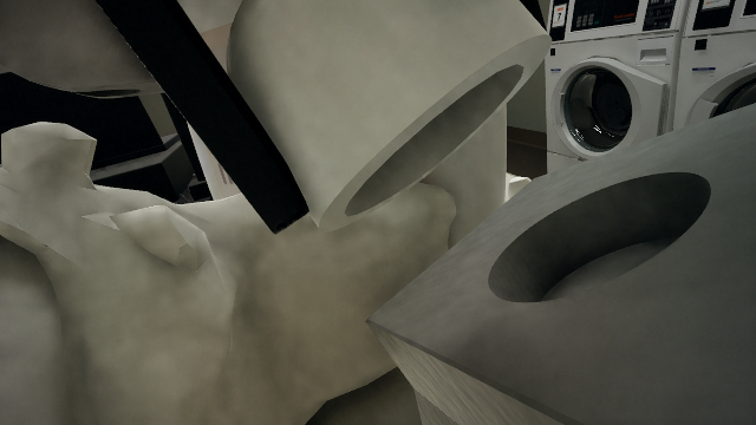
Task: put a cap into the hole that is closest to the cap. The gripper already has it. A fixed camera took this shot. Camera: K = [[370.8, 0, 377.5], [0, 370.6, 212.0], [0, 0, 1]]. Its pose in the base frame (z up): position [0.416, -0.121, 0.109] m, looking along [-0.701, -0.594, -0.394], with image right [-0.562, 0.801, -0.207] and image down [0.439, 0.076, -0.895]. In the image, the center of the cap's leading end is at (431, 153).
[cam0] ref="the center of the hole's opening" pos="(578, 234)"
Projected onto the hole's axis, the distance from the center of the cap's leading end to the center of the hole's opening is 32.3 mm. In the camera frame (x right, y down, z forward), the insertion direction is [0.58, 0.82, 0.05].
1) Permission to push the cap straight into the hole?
No. Swing the cap's rear end 5° to the right and 8° toward the viewer, pivoting on its leading end. Move the cap 13 mm to the right and 23 mm away from the viewer. Then guide it straight in.
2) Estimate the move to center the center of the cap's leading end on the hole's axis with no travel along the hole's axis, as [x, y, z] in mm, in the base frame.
[-26.3, 1.1, 0.6]
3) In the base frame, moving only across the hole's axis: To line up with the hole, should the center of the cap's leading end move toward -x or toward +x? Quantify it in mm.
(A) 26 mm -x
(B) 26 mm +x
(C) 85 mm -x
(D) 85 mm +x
A
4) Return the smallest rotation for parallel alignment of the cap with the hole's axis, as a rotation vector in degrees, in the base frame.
[-8, 4, 2]
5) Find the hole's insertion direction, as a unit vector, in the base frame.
[0.00, 0.50, -0.87]
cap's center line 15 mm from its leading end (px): (375, 83)
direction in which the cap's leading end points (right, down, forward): [0.61, 0.79, -0.11]
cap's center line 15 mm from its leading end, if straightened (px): (378, 75)
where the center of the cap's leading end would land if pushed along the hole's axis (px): (542, 313)
